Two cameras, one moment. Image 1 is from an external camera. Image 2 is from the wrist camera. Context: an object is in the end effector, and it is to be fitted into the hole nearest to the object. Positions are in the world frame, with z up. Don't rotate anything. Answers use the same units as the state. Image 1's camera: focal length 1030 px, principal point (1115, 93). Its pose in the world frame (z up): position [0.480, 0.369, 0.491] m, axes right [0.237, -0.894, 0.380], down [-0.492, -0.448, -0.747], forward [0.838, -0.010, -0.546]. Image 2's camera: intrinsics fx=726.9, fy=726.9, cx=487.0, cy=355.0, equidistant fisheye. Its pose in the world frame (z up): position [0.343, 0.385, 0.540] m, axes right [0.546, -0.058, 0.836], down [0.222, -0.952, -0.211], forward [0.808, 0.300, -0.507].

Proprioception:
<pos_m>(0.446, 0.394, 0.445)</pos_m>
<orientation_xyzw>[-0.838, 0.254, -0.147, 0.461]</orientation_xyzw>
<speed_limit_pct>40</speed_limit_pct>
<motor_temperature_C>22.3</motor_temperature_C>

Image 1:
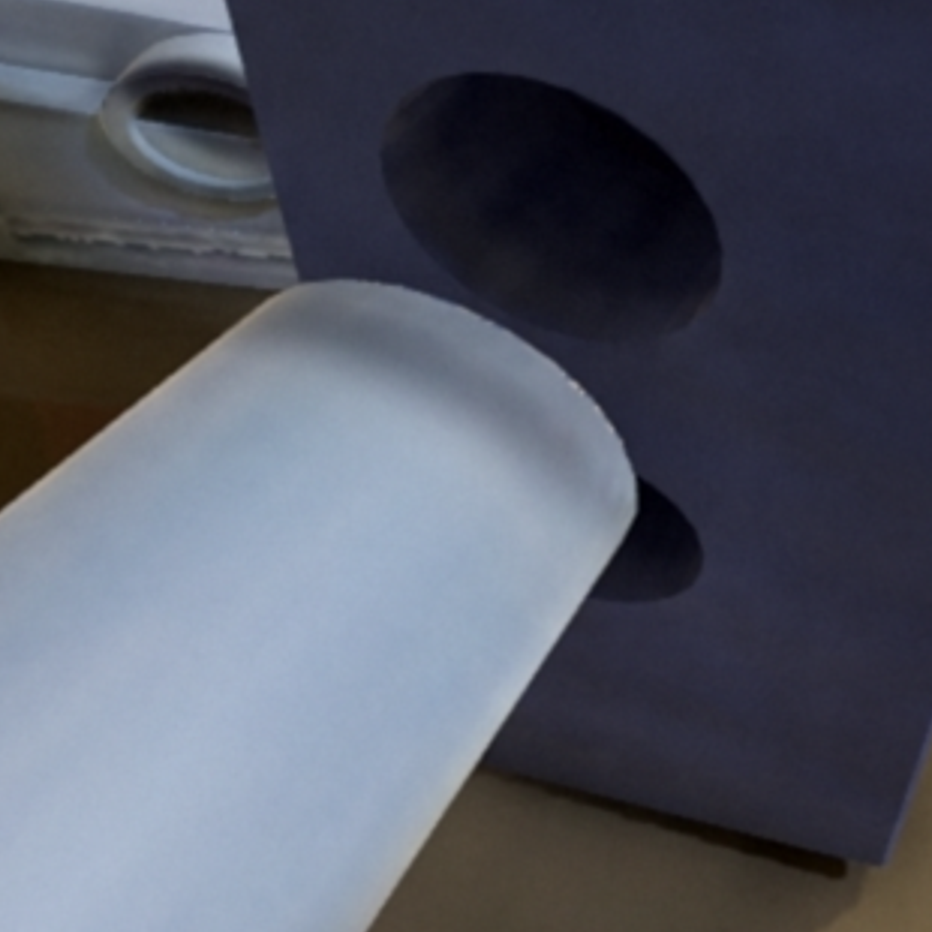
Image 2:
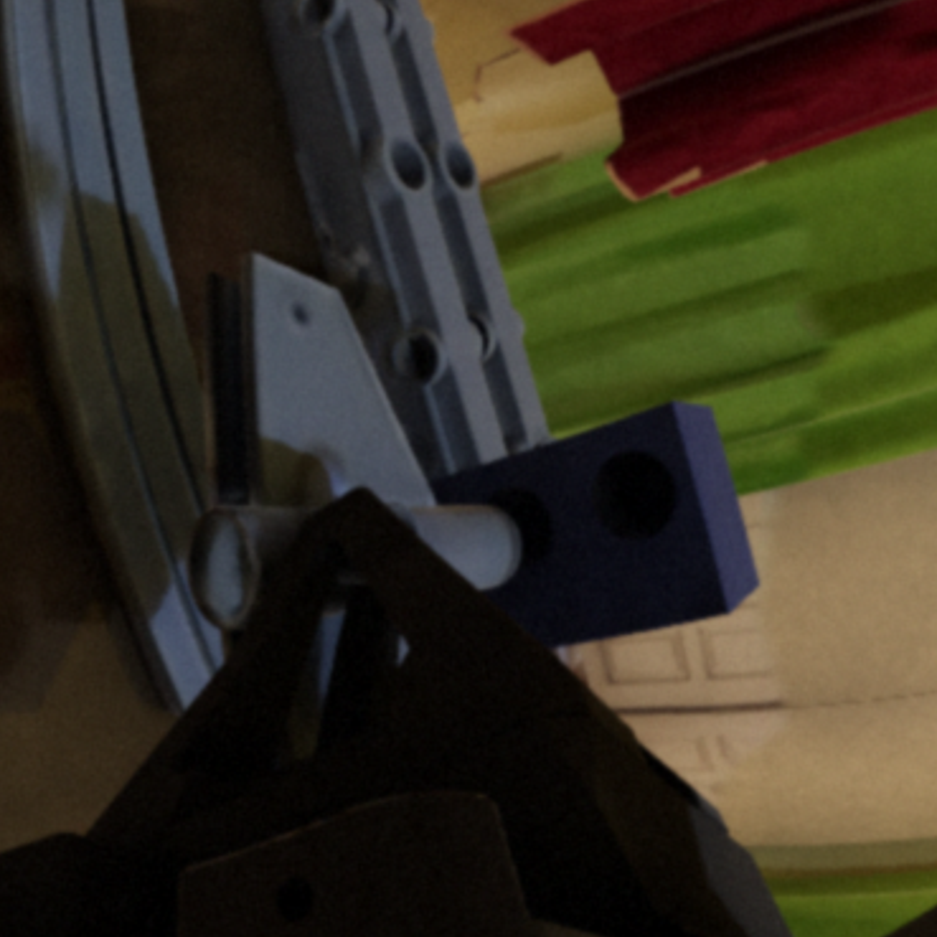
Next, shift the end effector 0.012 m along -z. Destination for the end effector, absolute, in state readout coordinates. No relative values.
(0.446, 0.394, 0.433)
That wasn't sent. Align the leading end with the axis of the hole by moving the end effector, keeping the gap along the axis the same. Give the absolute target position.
(0.446, 0.398, 0.445)
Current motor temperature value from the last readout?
22.3 C
